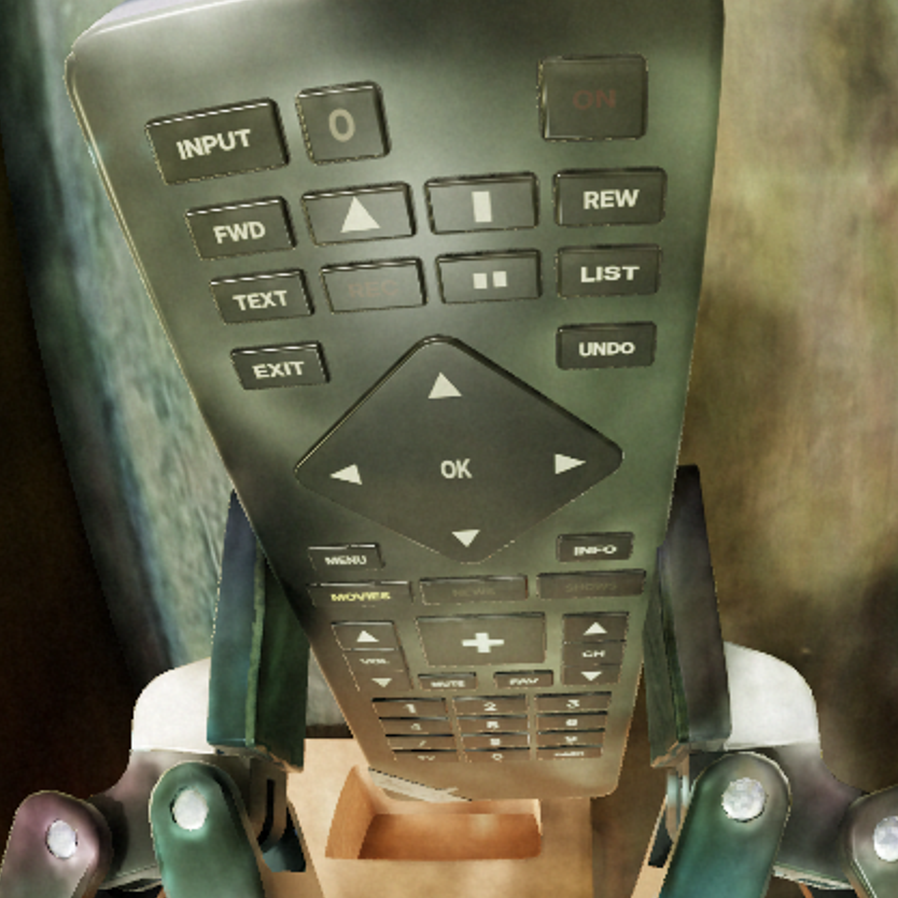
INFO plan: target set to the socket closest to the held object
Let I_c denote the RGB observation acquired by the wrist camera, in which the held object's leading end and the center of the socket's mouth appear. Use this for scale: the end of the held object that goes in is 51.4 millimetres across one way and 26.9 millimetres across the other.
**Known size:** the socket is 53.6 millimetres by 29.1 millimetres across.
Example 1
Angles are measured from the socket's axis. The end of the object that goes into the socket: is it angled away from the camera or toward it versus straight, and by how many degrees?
Away from the camera, 13°

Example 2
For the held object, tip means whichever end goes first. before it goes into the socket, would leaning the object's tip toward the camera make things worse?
no

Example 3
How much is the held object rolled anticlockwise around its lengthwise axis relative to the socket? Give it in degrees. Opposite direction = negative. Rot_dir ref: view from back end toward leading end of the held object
1

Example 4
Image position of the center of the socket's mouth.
[435, 810]

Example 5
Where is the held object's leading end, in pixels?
[499, 748]

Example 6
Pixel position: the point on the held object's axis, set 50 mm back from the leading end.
[485, 641]

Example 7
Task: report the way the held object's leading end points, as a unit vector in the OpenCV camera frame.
[0.12, 0.61, 0.78]

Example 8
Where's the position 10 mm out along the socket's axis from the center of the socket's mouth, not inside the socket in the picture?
[429, 789]

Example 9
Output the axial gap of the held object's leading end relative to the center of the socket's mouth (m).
0.0238 m

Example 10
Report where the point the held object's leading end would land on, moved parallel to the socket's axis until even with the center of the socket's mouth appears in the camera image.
[508, 801]

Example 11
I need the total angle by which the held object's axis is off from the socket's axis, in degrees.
13°
